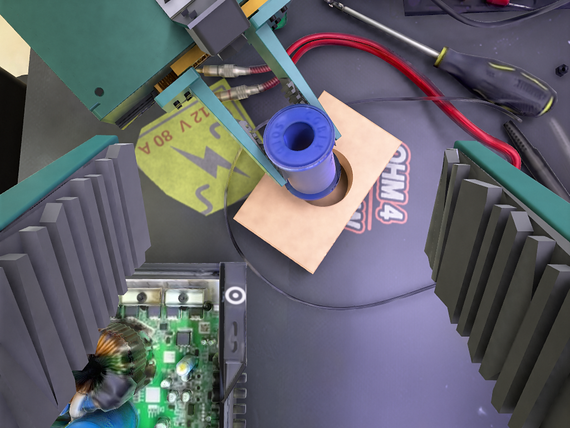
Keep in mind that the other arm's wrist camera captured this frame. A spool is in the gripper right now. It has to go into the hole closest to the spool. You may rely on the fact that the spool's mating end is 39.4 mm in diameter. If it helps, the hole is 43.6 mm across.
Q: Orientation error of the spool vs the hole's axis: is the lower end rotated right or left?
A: Right
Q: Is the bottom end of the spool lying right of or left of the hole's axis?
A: Left
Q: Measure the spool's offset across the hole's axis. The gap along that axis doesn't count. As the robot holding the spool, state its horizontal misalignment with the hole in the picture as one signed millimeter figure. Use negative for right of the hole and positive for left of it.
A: +9 mm
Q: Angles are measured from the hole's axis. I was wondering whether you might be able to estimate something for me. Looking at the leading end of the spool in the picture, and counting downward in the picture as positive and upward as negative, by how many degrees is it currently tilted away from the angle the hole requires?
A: +9°
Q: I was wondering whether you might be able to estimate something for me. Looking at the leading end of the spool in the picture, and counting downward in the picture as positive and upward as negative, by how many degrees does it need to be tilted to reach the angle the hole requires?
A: -9°
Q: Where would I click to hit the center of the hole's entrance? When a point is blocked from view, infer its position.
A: (322, 176)
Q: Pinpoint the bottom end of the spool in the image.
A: (311, 172)
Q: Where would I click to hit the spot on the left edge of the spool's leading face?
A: (282, 174)
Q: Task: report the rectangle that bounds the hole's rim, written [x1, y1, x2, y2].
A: [292, 146, 352, 206]
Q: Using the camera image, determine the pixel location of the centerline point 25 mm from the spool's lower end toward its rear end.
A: (306, 157)
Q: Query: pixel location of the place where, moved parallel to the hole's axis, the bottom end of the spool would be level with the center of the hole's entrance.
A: (309, 177)
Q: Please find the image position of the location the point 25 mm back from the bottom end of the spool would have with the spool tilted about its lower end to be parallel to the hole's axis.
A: (313, 163)
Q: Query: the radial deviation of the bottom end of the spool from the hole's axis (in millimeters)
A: 9
